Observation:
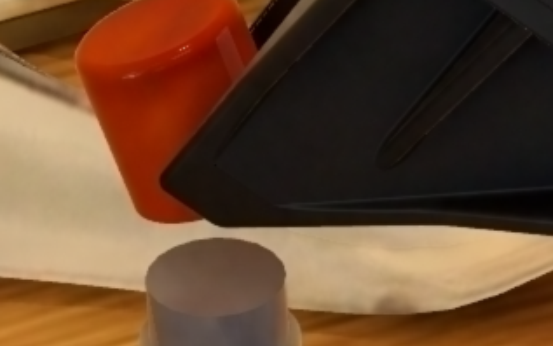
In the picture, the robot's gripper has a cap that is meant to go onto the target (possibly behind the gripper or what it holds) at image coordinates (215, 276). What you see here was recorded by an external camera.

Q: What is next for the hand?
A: Swing the cap's tail end 17° right and 6° toward the camera, pivoting on its leading end. Move the cap 1.0 mm left and 3.5 mm toward the camera. Then guide it straight on.
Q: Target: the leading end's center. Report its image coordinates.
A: [216, 176]
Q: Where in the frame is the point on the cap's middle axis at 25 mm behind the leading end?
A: [159, 37]
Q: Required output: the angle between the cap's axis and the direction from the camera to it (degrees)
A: 65°
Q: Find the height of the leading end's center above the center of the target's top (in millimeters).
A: 16.0 mm
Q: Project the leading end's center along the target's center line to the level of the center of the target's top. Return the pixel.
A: [221, 263]
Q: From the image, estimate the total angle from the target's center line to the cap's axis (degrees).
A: 18°
